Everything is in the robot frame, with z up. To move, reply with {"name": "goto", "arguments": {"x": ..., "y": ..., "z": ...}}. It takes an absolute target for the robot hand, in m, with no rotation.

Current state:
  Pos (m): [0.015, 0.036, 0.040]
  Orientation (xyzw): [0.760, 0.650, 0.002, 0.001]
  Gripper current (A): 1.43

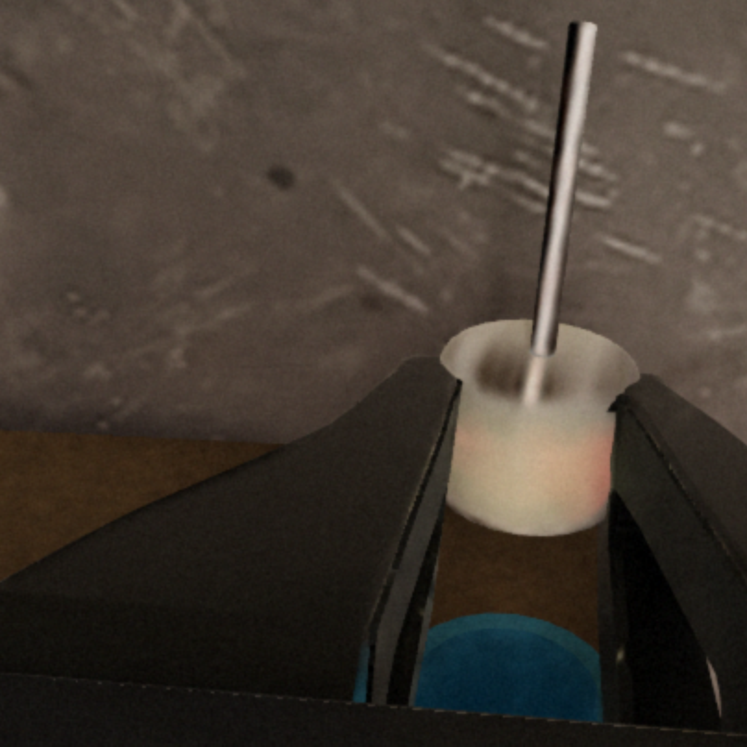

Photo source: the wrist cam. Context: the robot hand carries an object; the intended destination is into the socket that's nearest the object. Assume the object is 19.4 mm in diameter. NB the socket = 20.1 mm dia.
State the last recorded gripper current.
1.43 A

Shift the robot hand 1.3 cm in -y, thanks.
{"name": "goto", "arguments": {"x": 0.015, "y": 0.023, "z": 0.040}}
